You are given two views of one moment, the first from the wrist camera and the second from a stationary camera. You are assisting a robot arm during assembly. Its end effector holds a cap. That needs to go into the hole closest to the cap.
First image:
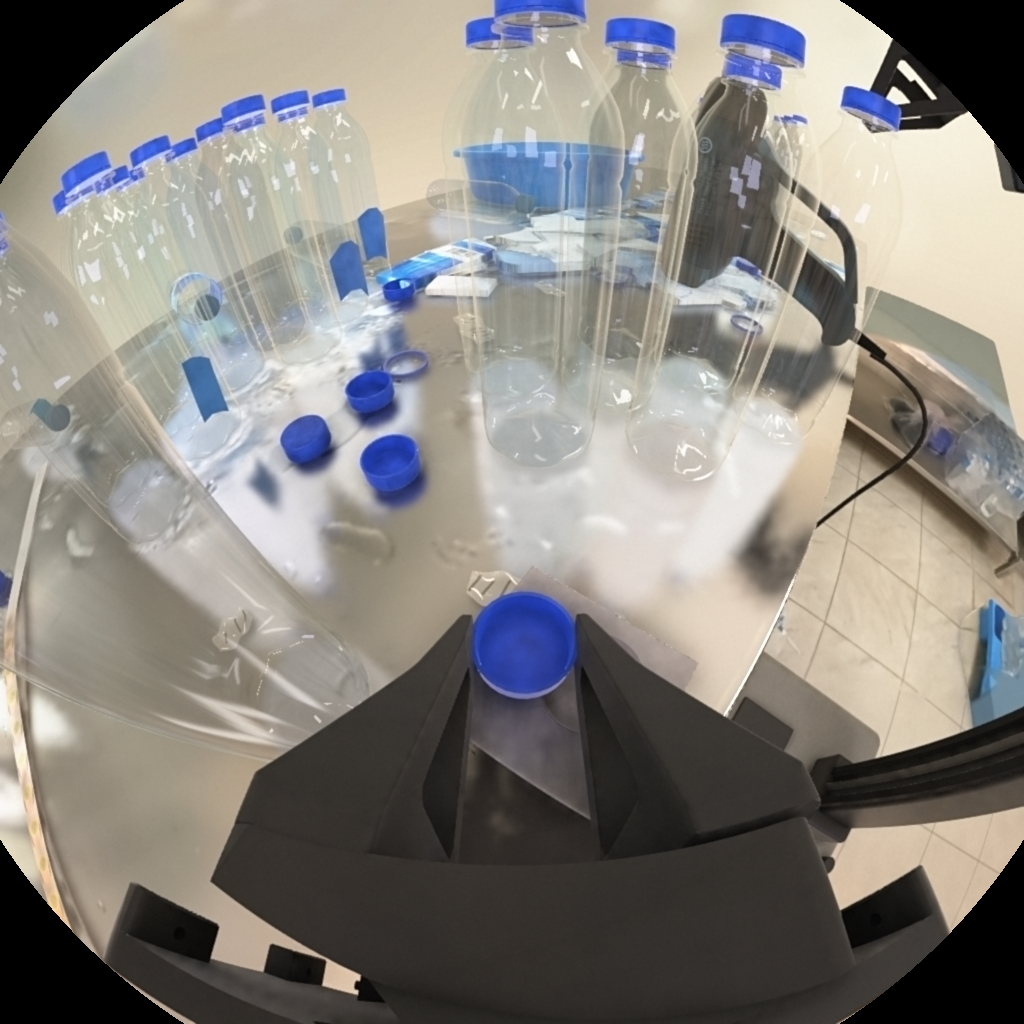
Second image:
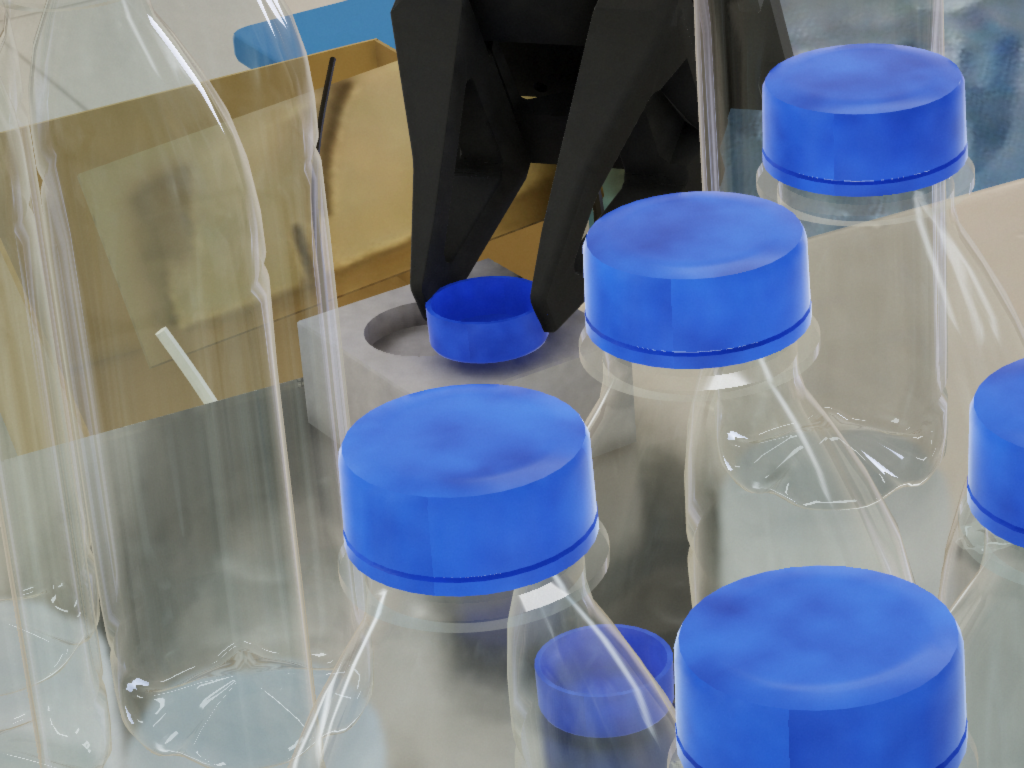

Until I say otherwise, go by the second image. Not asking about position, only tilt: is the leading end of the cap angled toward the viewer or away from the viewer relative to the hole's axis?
toward
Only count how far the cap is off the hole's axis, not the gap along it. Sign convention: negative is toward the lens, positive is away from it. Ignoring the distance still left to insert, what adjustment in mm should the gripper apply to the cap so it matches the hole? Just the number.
16.9
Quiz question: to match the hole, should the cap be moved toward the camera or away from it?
Away from it
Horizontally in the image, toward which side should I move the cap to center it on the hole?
The left.
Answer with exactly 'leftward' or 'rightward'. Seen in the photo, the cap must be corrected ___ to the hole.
leftward
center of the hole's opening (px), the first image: (593, 681)
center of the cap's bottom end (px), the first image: (523, 651)
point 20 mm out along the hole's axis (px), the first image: (605, 663)
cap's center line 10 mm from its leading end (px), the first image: (524, 641)
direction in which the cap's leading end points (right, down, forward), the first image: [0.01, 0.57, 0.82]
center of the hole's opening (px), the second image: (428, 328)
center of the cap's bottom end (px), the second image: (489, 341)
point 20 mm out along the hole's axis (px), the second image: (421, 254)
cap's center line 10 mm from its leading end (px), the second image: (486, 303)
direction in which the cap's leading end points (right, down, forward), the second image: [0.08, 0.91, 0.41]
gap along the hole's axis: 3.0 mm
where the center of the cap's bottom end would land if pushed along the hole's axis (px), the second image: (490, 352)
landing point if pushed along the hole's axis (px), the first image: (523, 654)
